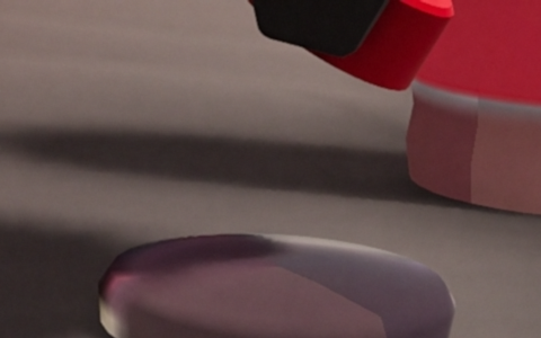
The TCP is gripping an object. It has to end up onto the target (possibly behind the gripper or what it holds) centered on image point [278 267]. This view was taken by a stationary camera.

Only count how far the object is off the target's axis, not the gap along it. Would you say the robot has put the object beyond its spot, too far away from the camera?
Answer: Yes
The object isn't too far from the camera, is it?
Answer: Yes, it is.
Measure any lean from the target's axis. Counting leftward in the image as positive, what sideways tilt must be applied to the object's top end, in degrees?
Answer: 26°
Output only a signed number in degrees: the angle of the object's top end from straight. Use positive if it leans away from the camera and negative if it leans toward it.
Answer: -8
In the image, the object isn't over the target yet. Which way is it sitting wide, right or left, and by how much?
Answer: Right, 5 mm
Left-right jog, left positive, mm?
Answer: 5 mm
